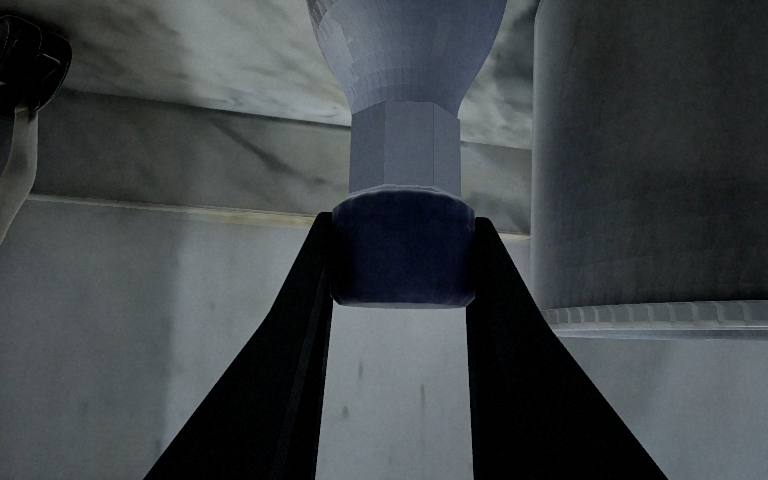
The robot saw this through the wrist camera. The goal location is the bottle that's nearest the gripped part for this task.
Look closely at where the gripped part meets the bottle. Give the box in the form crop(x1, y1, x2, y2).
crop(320, 130, 520, 330)
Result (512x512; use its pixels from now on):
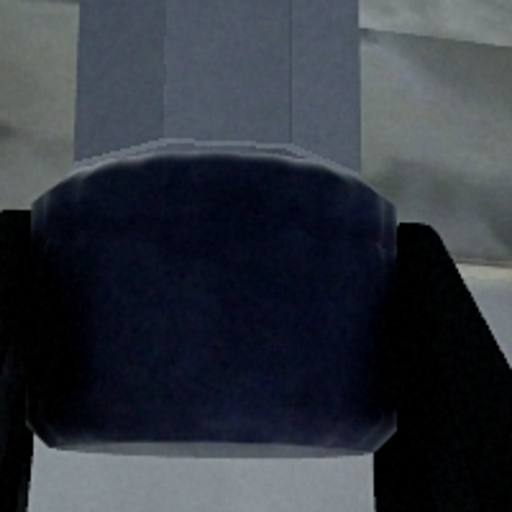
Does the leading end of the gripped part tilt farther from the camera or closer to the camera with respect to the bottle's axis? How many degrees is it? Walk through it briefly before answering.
If it were straight, the gripped part would be seen about 74° from end-on
It's seen about 75° from end-on
Its back end leans 75 - 74 = 1° farther from the camera, so its leading end points closer to the camera
So: closer, 1 deg
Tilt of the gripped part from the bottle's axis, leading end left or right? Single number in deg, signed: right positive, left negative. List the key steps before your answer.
Leading end at (212, 197)
20 mm back along its center line: (210, 407)
If it were straight, that would be at (209, 407)
The difference has a component of 1.0 px right
At about 10.87 px/mm, that's 1.0 / 10.87 = 0.1 mm
Its back end leans asin(0.1 / 20) = 0° that way
So: 0
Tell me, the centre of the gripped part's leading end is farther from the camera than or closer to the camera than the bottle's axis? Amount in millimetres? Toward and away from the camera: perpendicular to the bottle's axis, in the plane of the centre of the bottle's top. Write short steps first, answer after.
Leading end at (212, 197), bottle at (212, 185)
Gap along the axis ≈ 2.5 mm
Pushed straight on, it lands at (213, 172)
Its miss has a component of 12.9 px closer to the camera
Scale that way ≈ 3.02 px/mm
Offset = 12.9 / 3.02 = 4.3 mm
So: closer, 4.3 mm
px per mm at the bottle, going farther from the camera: 2.9
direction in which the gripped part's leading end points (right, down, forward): [0.02, -0.98, 0.19]
